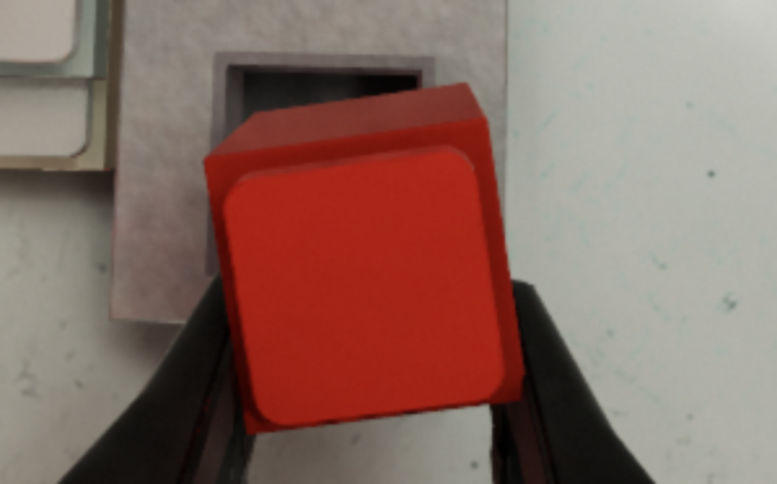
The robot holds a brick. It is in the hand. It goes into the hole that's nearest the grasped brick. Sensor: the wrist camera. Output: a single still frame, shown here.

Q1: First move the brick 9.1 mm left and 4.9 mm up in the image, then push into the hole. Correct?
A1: No. Swing the brick's tail end 8.2° up in the image, pivoting on its leading end. Roll it 9.8° clockwise, as seen from its tail end. Then make that move, and slide it straight in.

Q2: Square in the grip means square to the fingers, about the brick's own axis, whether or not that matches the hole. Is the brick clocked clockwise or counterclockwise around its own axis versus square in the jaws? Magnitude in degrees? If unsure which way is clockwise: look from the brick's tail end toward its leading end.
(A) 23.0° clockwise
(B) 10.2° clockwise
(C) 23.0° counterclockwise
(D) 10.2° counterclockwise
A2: D

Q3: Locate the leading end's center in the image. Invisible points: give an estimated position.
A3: [376, 203]

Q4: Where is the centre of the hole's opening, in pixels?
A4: [321, 165]

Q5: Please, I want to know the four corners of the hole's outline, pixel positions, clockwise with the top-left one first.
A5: [226, 64], [422, 69], [418, 268], [219, 263]

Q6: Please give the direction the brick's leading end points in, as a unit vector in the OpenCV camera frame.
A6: [0.05, -0.05, 1.00]

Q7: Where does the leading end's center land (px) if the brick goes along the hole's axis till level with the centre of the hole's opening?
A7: [376, 195]

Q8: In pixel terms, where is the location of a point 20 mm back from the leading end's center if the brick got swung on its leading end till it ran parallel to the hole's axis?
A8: [375, 215]
